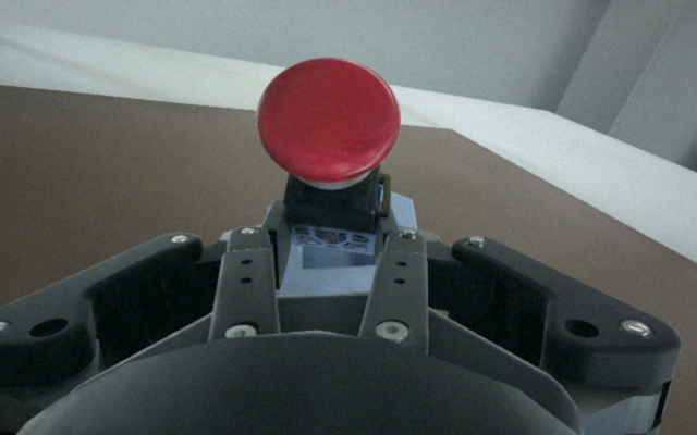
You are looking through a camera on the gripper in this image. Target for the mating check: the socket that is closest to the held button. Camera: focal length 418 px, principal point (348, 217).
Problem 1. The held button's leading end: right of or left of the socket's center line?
Left
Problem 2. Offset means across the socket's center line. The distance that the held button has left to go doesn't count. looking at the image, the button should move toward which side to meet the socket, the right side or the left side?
the right side
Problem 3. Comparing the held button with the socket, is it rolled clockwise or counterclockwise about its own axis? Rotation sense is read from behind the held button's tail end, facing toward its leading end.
Clockwise
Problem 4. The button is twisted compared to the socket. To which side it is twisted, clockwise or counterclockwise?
Clockwise
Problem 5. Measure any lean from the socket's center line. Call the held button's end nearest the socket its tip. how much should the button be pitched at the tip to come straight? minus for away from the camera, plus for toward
+10°
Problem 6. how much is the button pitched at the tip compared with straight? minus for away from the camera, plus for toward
-10°
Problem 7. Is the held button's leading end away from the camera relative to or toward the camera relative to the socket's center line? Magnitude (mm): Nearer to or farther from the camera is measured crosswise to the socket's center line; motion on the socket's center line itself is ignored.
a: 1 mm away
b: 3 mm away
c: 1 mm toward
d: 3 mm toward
d
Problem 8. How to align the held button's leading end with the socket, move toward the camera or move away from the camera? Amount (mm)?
Away, 3 mm
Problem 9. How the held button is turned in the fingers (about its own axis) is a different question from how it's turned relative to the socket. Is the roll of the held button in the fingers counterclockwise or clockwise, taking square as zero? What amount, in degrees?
Clockwise, 10 degrees
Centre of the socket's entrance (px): (341, 238)
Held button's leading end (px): (336, 226)
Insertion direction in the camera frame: [0.03, 0.57, 0.82]
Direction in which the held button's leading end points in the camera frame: [0.02, 0.42, 0.91]
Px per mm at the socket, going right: 2.1
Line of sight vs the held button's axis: 24 degrees
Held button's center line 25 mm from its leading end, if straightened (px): (332, 190)
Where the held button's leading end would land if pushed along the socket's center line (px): (338, 244)
